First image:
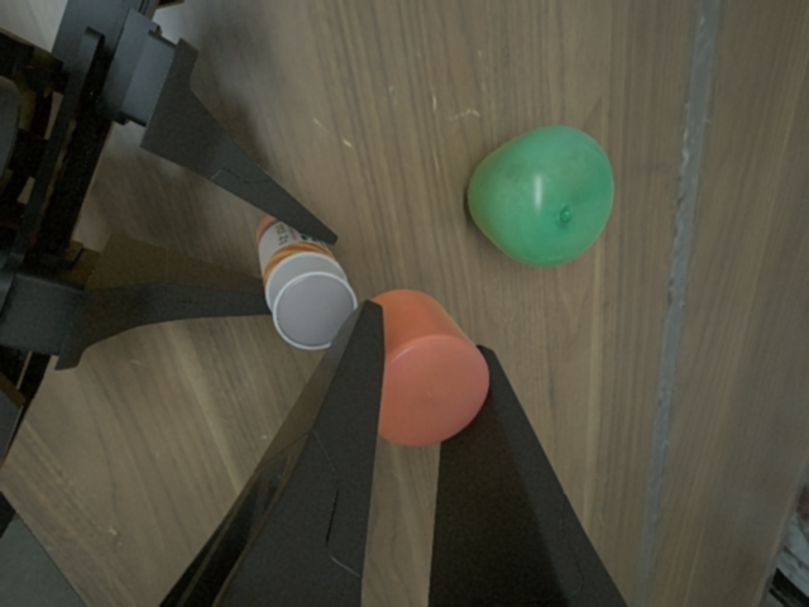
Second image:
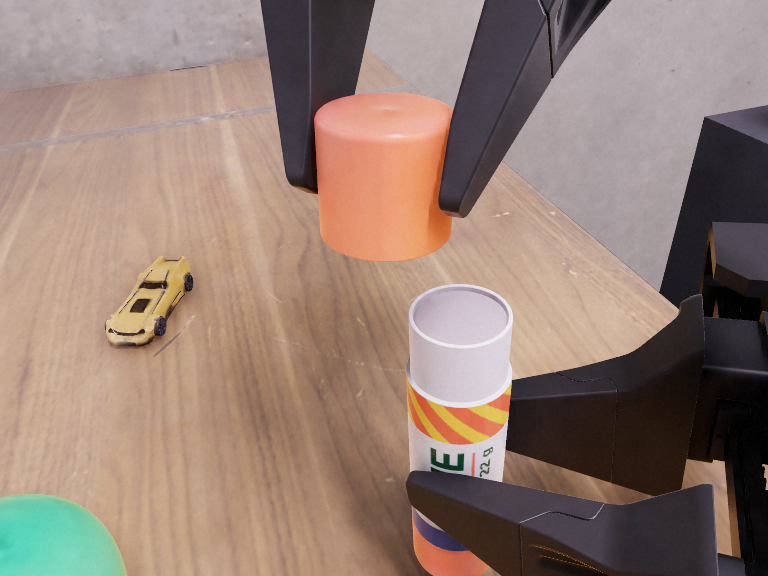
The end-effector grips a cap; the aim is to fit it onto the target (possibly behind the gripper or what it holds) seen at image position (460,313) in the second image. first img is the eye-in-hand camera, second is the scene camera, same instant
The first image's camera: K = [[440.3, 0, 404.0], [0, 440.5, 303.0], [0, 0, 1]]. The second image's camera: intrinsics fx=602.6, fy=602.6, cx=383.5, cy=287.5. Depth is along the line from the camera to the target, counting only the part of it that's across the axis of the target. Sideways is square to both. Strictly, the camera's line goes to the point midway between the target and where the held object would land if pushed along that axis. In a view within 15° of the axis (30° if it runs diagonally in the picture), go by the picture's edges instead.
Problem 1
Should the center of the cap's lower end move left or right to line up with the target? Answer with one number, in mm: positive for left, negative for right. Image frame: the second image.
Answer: -16.2
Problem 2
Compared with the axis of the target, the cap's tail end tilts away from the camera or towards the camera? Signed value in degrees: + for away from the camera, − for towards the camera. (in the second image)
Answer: 2
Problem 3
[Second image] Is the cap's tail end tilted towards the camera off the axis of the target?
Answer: no
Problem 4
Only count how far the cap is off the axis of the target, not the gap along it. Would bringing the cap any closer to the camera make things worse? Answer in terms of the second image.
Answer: Yes
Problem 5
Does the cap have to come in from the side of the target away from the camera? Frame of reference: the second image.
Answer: No
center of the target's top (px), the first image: (316, 312)
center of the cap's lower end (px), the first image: (398, 339)
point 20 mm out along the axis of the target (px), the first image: (329, 342)
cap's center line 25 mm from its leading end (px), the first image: (431, 396)
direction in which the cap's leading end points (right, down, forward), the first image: [-0.28, -0.39, 0.88]
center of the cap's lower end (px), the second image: (385, 228)
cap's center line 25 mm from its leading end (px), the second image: (385, 109)
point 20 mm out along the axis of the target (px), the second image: (461, 240)
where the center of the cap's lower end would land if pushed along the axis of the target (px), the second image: (391, 323)
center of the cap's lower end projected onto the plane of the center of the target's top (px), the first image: (371, 303)
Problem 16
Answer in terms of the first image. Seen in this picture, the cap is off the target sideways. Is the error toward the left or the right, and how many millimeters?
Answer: Toward the right, 15.4 mm
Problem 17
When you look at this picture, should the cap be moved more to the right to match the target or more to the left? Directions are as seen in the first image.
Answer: left
